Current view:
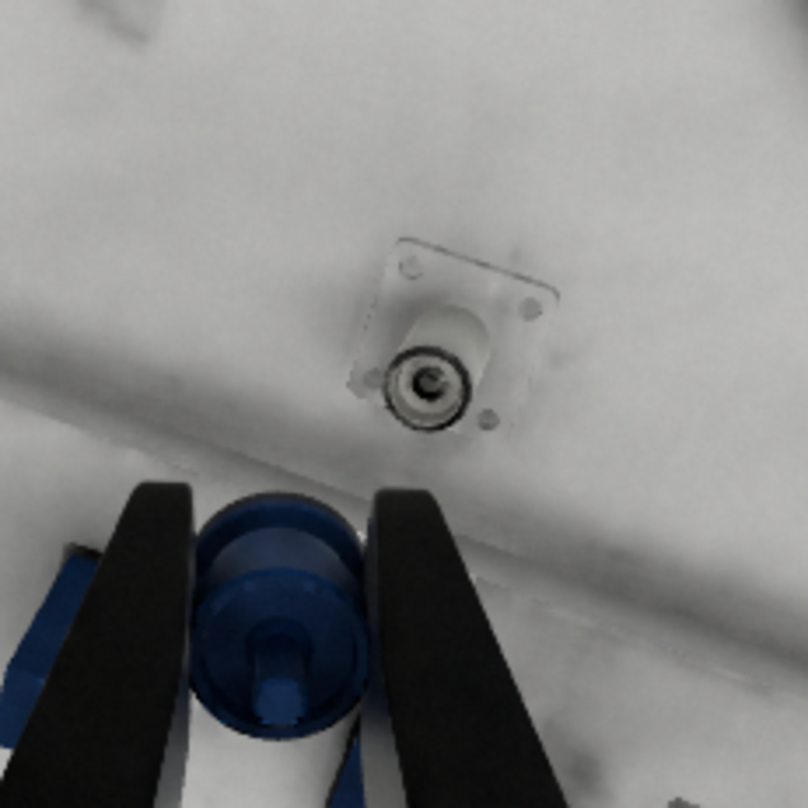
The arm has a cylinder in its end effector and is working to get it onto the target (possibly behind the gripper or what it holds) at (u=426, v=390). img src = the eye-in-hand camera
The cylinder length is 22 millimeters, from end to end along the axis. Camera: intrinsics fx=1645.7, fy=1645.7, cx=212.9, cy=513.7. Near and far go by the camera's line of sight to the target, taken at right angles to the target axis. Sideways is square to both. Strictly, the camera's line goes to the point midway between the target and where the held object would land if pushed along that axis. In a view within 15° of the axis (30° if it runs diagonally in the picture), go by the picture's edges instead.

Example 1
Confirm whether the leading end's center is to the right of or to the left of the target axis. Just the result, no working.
Left
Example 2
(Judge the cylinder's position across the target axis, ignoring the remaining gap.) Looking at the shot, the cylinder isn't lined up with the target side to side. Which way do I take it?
Right
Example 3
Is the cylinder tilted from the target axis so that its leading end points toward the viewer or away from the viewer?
Away
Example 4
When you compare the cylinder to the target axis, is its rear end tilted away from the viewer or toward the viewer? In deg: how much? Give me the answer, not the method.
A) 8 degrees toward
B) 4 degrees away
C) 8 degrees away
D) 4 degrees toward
A
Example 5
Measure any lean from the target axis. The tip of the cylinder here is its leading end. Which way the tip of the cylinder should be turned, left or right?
It should be turned to the right.
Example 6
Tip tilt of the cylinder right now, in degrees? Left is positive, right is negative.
+12°
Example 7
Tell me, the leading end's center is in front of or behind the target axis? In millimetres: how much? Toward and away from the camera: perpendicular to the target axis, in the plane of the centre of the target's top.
7.6 mm behind
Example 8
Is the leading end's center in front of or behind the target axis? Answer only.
Behind
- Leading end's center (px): [277, 576]
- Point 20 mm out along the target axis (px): [388, 464]
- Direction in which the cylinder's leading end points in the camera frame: [0.03, -0.35, 0.94]
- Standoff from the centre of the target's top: 32.6 mm
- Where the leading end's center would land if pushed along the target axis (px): [357, 439]
